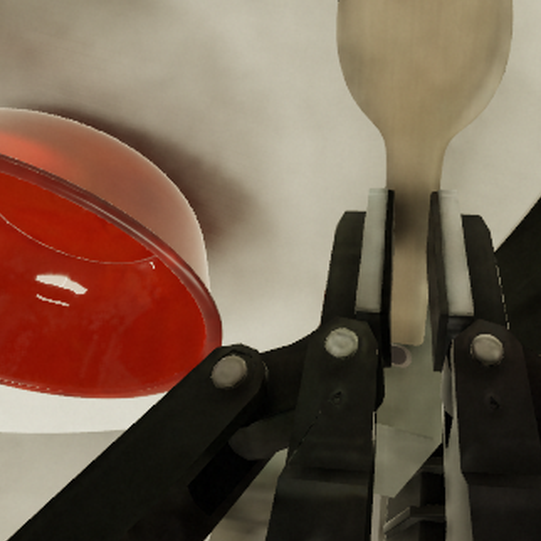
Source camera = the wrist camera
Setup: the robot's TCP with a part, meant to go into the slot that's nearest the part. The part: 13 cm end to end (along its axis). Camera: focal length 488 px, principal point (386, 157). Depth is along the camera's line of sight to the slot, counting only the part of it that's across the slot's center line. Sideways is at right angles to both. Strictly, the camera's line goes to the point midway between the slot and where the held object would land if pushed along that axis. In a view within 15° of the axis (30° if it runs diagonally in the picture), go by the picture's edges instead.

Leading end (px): (402, 339)
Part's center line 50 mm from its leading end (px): (408, 237)
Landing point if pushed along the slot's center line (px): (400, 342)

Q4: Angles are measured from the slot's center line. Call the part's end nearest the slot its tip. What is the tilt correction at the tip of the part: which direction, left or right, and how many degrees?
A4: Left, 13°

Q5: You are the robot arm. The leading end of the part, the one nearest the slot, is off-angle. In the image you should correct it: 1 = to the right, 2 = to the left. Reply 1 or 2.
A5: 2
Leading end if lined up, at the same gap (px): (385, 348)
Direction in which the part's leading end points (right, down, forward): [-0.01, 0.77, 0.63]
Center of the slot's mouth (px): (384, 351)

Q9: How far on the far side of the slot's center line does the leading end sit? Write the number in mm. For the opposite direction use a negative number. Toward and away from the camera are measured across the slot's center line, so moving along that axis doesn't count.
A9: 6.1

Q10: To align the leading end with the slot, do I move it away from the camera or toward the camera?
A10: Toward
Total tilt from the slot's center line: 13 deg
